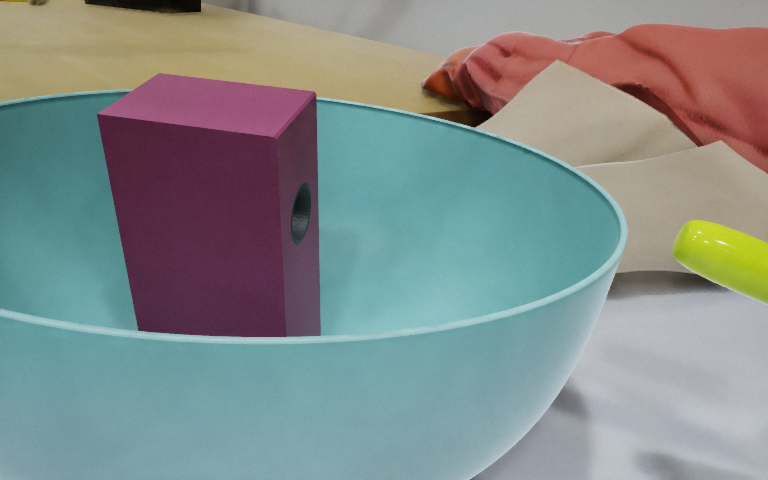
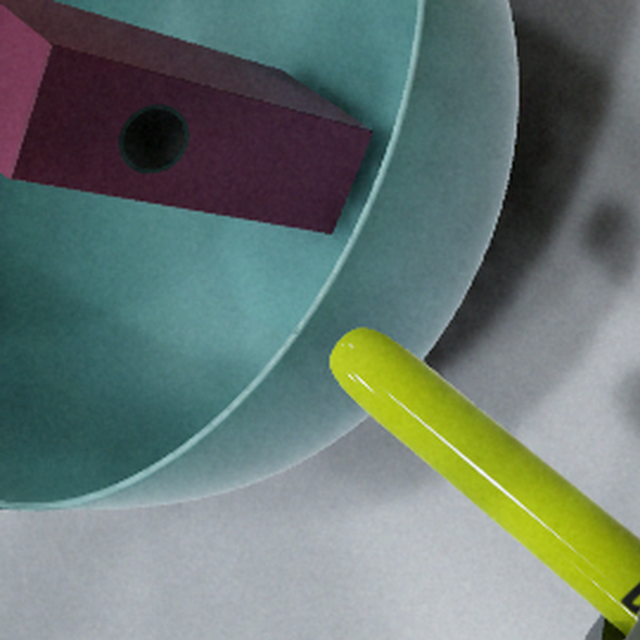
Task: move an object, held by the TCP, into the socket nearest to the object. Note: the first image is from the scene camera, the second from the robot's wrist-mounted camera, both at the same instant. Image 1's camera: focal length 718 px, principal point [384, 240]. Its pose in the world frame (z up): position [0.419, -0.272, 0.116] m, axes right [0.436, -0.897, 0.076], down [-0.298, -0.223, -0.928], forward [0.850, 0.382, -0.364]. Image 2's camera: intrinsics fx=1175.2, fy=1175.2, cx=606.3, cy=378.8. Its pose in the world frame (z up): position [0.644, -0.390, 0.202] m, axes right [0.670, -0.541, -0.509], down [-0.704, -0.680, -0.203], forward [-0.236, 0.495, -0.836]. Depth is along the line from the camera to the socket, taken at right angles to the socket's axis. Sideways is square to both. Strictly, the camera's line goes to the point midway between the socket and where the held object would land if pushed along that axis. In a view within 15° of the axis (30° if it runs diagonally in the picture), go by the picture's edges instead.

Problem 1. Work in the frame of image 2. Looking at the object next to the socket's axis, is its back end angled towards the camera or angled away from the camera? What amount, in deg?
Away, 15°

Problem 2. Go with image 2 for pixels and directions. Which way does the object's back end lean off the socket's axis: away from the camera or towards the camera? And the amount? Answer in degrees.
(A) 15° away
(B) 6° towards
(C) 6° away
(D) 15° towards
A

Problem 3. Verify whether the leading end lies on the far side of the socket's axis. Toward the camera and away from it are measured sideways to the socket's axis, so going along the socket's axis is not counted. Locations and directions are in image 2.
No

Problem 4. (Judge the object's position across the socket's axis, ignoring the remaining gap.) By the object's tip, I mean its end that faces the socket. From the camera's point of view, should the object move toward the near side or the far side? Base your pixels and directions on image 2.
Toward the far side.
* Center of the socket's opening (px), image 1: [301, 213]
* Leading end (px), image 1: [679, 237]
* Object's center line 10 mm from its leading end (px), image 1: [725, 256]
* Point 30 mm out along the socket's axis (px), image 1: [423, 232]
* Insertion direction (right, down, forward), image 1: [-0.97, -0.15, 0.18]
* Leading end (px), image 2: [346, 346]
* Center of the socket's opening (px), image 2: [154, 139]
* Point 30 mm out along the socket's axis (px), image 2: [229, 200]
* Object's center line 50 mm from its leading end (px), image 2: [580, 540]
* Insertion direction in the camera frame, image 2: [-0.68, -0.50, 0.54]
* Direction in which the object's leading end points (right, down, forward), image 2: [-0.76, -0.58, 0.30]
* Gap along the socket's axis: 84.7 mm
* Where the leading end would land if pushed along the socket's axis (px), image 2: [108, 140]
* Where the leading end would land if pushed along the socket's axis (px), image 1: [297, 183]
